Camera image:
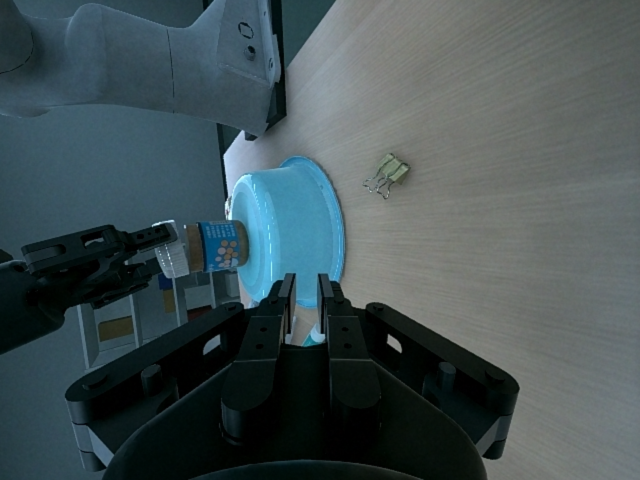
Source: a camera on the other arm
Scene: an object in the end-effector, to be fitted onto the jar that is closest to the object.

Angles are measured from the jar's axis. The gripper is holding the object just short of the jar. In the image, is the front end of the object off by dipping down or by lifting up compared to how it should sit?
up
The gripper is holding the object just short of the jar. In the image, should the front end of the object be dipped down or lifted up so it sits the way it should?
down
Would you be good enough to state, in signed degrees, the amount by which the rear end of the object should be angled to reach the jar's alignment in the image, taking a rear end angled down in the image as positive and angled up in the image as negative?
-8°
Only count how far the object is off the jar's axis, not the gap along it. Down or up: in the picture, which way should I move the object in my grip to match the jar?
down
